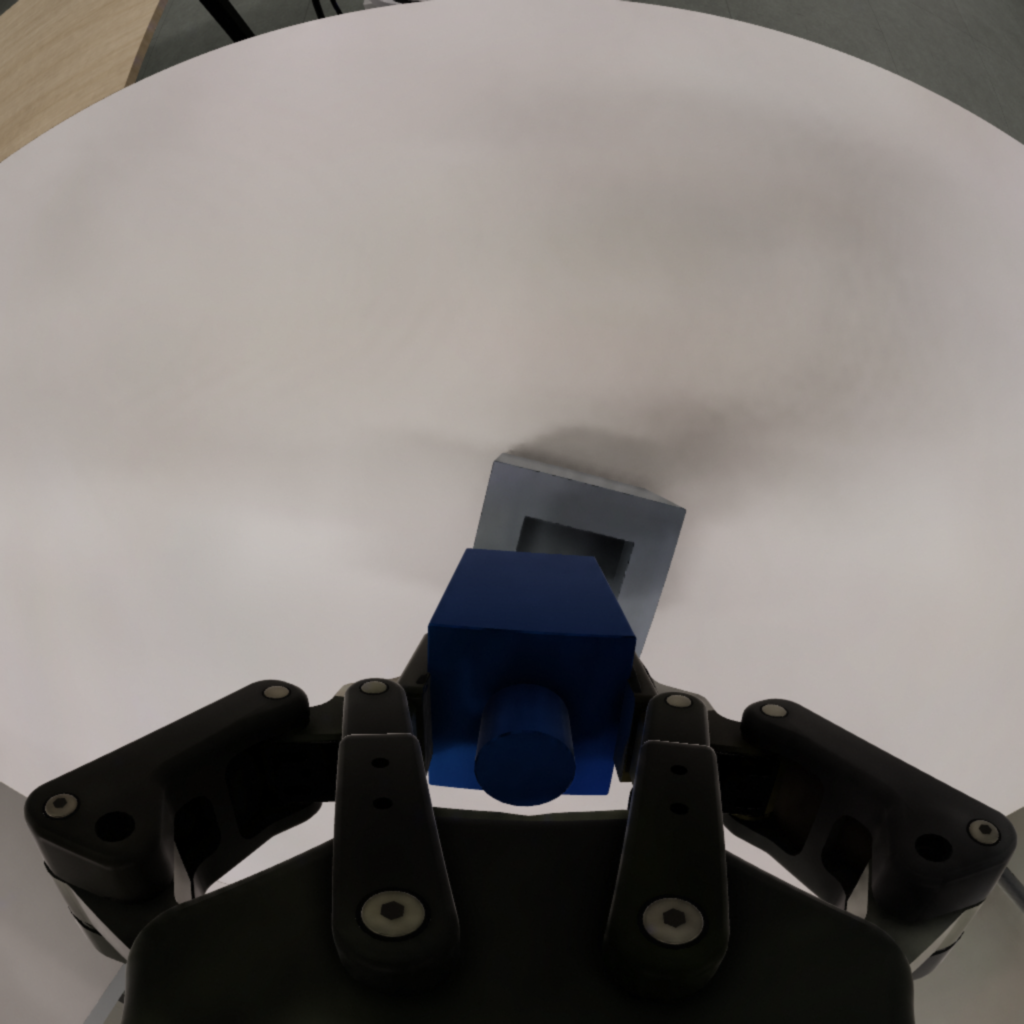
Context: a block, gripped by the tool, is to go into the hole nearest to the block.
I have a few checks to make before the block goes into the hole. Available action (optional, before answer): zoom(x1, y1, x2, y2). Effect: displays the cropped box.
zoom(340, 420, 770, 850)
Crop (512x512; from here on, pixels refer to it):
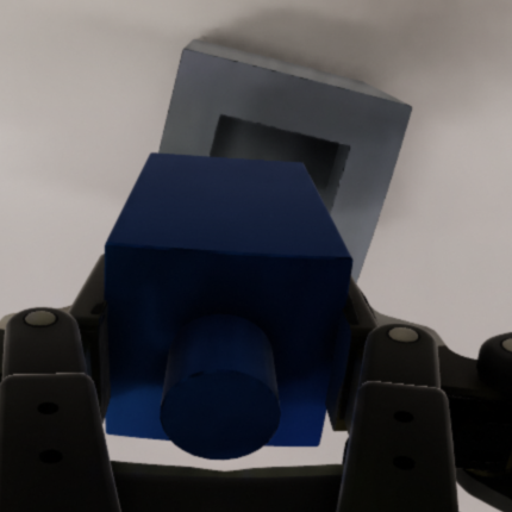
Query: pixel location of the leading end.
[221, 230]
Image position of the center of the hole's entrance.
[268, 193]
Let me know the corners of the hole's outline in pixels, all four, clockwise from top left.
[219, 113], [350, 145], [313, 267], [188, 239]
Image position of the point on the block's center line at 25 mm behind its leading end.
[221, 264]
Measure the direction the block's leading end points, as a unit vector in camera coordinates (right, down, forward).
[0.03, -0.16, 0.99]
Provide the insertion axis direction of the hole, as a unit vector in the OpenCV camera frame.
[0.03, -0.16, 0.99]
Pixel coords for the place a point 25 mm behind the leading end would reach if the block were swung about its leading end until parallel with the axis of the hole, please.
[221, 264]
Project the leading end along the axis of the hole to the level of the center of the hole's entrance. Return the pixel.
[221, 181]
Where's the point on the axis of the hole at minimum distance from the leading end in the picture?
[281, 245]
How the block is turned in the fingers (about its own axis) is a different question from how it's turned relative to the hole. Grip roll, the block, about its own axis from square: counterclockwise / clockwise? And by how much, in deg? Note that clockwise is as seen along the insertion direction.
1.3° clockwise
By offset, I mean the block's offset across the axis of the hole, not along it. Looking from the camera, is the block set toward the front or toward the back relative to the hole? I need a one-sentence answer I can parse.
It is set toward the front.
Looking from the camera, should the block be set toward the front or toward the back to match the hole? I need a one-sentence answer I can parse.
It should be set toward the back.
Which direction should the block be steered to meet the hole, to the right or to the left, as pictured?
It should be steered to the right.
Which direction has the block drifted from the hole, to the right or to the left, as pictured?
It has drifted to the left.
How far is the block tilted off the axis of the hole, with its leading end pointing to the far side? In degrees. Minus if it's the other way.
-0.1
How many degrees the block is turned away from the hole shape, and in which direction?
10.0° counterclockwise
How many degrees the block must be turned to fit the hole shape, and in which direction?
10.0° clockwise
